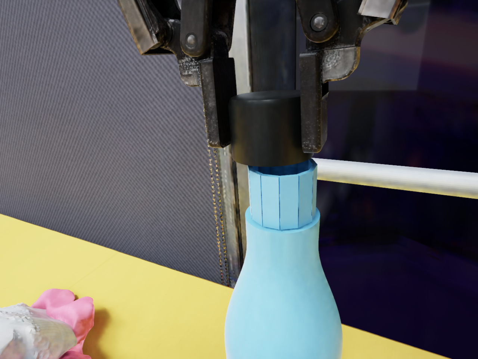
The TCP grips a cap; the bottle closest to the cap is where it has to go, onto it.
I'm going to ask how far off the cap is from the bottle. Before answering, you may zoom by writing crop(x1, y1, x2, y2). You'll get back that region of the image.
crop(180, 50, 340, 210)
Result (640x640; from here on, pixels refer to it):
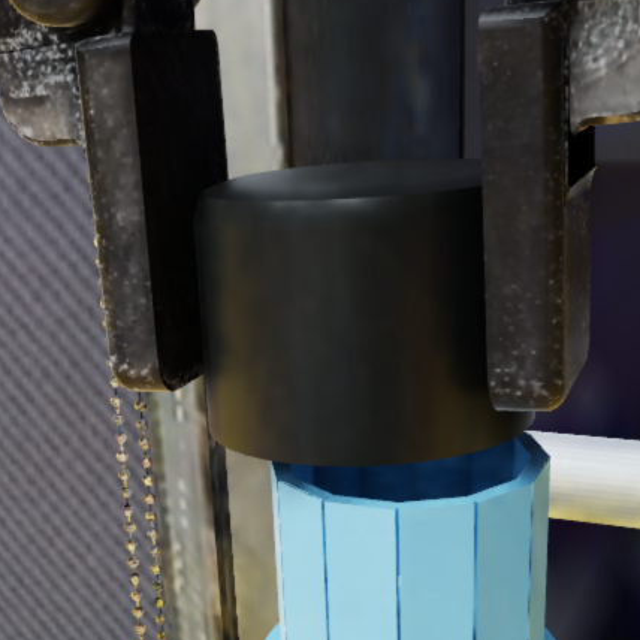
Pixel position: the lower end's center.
x=369, y=418
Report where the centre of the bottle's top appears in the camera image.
x=407, y=455
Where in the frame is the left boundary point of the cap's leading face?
x=210, y=425
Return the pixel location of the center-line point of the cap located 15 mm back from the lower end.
x=364, y=290
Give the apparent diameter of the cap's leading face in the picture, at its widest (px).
326
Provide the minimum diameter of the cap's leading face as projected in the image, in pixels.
84
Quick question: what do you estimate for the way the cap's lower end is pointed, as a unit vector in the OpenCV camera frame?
[0.07, 0.94, 0.33]
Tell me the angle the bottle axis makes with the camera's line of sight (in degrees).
70
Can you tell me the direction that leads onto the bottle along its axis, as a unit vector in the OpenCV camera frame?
[0.07, 0.92, 0.39]
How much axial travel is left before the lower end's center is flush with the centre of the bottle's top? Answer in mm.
3.6 mm
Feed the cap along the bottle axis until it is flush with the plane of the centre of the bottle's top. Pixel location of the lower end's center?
x=370, y=448
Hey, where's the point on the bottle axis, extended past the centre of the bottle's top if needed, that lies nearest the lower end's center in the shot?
x=406, y=425
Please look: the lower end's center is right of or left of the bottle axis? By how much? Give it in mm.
4.3 mm left
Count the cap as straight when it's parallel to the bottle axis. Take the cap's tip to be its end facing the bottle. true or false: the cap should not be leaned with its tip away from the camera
false
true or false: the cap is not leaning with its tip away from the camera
true
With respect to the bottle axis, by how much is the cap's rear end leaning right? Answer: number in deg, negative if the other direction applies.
-1
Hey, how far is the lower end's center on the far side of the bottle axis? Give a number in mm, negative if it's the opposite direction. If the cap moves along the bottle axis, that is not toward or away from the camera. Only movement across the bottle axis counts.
2.8
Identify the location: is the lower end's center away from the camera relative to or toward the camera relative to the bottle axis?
Away
